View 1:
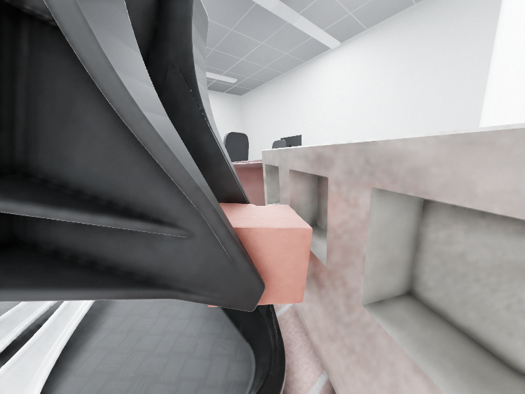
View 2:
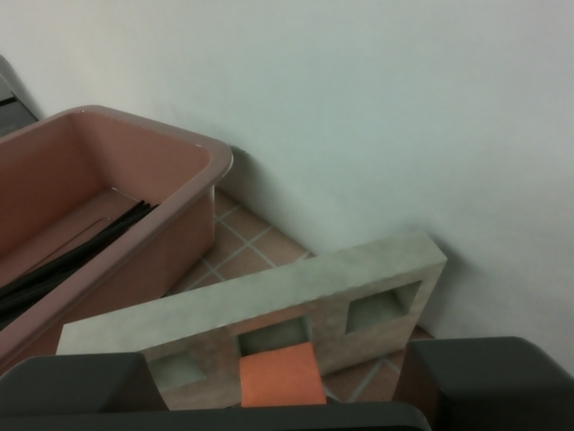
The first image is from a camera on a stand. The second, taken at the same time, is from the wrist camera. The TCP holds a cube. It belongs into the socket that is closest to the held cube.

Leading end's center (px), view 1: (295, 246)
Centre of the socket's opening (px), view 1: (304, 209)
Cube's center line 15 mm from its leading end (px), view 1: (263, 246)
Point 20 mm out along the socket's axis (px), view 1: (260, 216)
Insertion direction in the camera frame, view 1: [0.97, -0.12, 0.19]
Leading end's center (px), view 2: (279, 365)
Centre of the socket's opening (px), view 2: (274, 341)
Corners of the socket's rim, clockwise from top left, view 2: (229, 337), (311, 312), (312, 344), (242, 366)
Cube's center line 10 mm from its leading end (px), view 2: (283, 386)
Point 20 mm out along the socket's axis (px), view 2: (286, 387)
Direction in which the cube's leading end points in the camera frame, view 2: [-0.16, -0.57, 0.80]
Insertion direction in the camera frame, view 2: [-0.27, -0.66, 0.70]
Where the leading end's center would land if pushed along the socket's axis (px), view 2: (277, 356)
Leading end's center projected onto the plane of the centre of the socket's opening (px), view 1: (304, 244)

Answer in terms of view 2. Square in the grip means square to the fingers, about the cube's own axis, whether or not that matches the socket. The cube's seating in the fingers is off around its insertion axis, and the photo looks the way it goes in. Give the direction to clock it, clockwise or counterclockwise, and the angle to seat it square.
clockwise, 5°

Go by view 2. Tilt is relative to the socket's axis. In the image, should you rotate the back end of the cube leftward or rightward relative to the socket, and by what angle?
Rightward, 5°

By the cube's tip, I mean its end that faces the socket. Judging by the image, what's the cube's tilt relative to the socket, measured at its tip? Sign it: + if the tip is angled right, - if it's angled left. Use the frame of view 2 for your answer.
5°

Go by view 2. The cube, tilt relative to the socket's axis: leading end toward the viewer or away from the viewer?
Away

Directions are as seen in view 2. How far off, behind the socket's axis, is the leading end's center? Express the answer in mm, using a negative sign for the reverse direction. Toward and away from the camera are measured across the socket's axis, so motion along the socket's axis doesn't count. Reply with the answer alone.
17.2

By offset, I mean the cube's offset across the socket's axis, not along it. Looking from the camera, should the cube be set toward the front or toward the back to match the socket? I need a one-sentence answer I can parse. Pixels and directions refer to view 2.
It should be set toward the front.

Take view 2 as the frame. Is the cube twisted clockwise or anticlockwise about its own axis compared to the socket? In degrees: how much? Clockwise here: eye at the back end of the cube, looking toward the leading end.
1 degree anticlockwise

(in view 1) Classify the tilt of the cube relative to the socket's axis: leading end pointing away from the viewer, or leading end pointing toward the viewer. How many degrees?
1 degree toward

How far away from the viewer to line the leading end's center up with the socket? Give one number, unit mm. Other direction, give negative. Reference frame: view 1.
-7.9

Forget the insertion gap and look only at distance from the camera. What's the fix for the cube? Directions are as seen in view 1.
Move it toward the camera.

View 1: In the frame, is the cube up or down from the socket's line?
It's down from the line in the frame.

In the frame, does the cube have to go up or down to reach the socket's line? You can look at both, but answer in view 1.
It has to go up in the frame.
